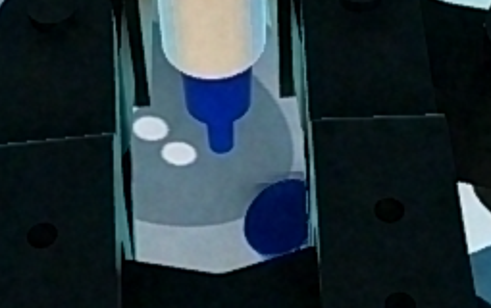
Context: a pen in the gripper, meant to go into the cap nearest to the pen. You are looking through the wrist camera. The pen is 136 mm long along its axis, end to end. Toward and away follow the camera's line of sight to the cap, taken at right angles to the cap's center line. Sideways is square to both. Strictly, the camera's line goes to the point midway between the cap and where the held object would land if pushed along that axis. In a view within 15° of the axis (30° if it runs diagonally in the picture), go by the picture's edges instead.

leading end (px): [221, 143]
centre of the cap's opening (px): [282, 216]
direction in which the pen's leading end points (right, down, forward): [0.03, 0.80, 0.60]
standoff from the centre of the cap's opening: 24 mm
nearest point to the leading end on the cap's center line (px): [220, 132]
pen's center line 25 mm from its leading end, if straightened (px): [147, 44]
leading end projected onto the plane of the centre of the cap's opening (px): [283, 227]
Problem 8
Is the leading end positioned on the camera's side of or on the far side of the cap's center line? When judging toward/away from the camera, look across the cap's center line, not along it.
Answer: camera's side
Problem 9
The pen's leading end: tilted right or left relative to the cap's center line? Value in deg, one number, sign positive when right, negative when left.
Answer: -20
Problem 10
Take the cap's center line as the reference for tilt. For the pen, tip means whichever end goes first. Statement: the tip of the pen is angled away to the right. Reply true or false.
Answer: false
